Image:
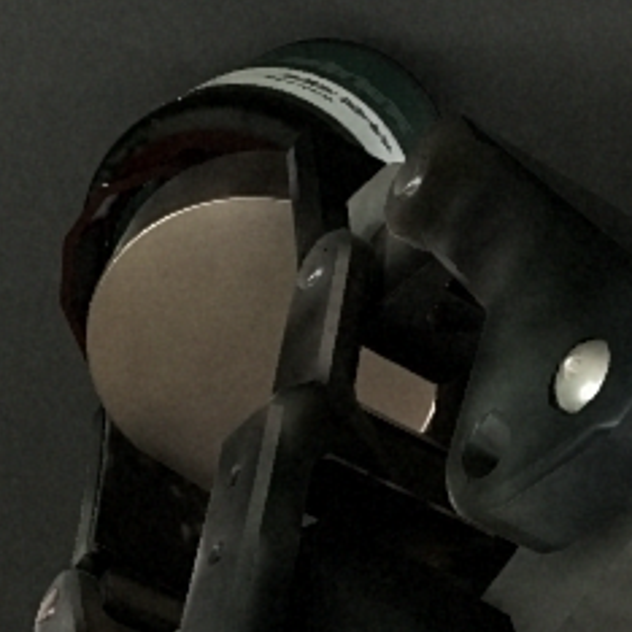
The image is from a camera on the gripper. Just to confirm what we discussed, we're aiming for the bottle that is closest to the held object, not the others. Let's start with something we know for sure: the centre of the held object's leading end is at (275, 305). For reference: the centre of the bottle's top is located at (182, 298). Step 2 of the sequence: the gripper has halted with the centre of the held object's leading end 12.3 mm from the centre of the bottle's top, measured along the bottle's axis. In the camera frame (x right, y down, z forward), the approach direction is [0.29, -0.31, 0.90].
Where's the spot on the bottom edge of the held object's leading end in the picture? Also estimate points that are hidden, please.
(277, 443)

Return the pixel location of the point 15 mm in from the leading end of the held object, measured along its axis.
(264, 351)

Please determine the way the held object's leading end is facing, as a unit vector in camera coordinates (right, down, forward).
[0.14, -0.46, 0.88]

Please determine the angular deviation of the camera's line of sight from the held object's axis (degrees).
29°

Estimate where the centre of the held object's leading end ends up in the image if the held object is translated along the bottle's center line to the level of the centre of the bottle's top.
(295, 282)

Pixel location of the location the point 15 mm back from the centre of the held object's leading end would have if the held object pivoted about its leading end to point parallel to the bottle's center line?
(249, 336)

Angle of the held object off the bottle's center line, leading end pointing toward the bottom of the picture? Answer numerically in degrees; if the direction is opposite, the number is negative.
-9

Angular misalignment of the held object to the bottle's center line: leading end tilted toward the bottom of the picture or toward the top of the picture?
up

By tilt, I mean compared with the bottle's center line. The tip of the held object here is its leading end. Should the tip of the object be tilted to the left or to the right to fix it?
The tip should be tilted to the right.

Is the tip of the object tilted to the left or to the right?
The tip is tilted to the left.

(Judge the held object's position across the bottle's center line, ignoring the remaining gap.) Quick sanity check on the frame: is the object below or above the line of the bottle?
Above

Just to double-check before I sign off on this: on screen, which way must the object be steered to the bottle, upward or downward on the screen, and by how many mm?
Downward, 5.0 mm
